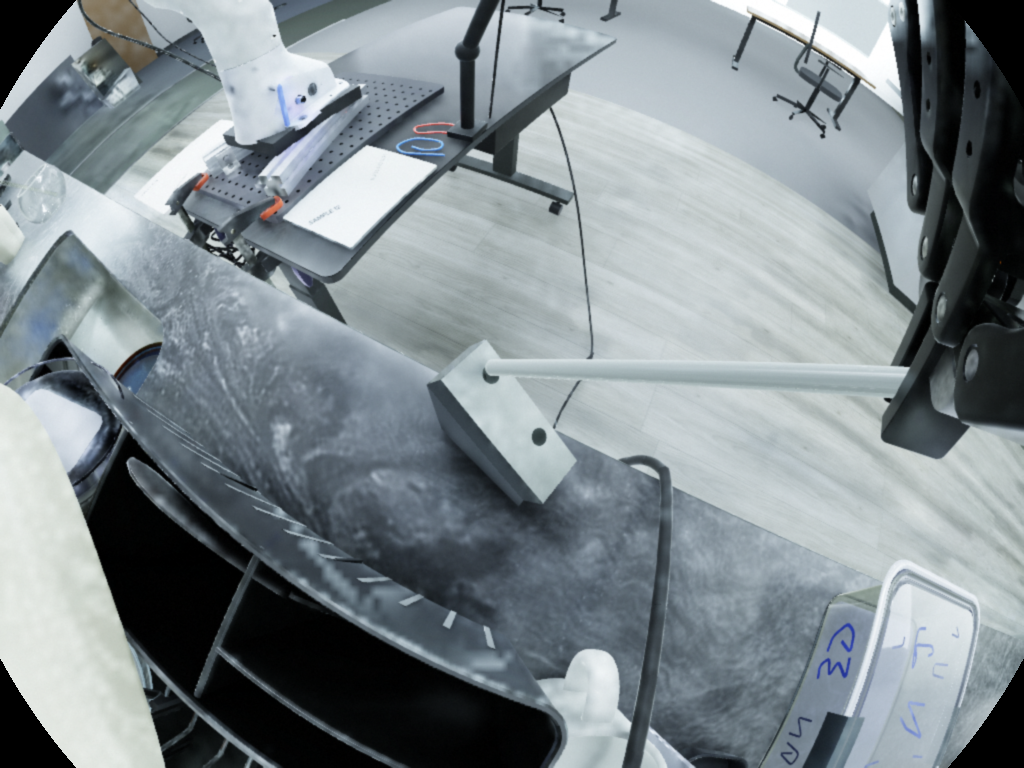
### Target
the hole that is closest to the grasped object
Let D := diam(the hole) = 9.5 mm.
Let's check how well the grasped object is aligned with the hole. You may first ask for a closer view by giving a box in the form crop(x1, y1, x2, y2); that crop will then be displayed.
crop(450, 320, 550, 420)
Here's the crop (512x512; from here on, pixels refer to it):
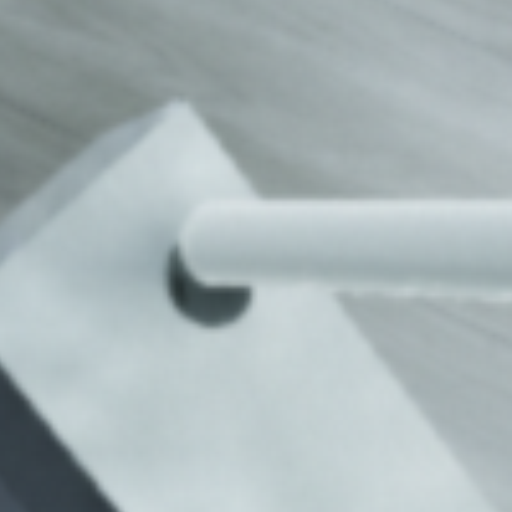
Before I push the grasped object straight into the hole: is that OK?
No. Swing the grasped object's tail end 11° up in the image and 5° towards the camera, pivoting on its leading end. Move the grasped object 3.0 mm down in the image and 1.3 mm away from the camera. Then push it straight in.
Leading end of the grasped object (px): (214, 243)
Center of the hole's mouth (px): (210, 278)
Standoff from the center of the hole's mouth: 4.7 mm
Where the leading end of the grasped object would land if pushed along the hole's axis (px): (190, 250)
